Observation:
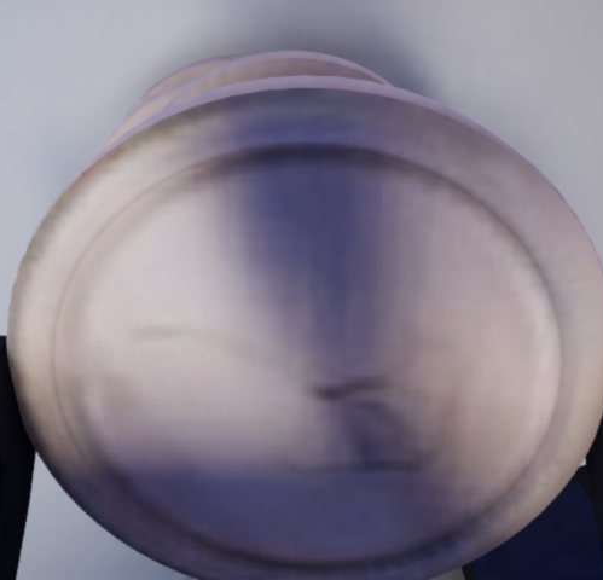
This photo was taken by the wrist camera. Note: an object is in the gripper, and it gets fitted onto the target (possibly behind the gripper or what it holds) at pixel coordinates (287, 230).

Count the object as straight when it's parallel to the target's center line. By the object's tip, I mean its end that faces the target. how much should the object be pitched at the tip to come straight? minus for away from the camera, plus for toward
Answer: +4°
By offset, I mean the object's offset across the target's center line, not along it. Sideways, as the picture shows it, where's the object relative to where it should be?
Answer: Too far left
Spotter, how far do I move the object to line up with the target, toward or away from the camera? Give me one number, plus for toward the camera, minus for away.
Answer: -7.5 mm
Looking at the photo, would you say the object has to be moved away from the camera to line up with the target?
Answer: Yes
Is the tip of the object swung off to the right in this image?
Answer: Yes.
